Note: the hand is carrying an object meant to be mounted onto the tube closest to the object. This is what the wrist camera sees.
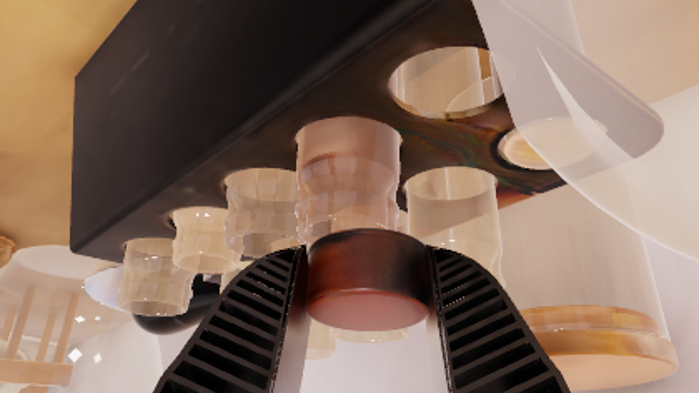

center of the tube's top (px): (346, 235)
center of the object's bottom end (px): (369, 254)
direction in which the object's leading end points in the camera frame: [0.01, -0.79, 0.61]
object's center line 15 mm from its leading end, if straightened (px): (369, 315)
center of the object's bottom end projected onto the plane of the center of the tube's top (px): (369, 233)
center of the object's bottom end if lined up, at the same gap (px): (346, 257)
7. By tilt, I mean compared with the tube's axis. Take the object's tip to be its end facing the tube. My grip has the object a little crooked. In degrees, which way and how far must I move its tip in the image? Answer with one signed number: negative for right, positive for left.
2°
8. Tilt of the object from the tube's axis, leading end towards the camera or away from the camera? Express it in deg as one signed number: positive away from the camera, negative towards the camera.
5
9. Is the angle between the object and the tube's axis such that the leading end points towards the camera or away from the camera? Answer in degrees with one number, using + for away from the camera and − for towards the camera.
5
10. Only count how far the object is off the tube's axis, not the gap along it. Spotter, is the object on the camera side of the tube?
Yes
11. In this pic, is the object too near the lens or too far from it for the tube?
Too near
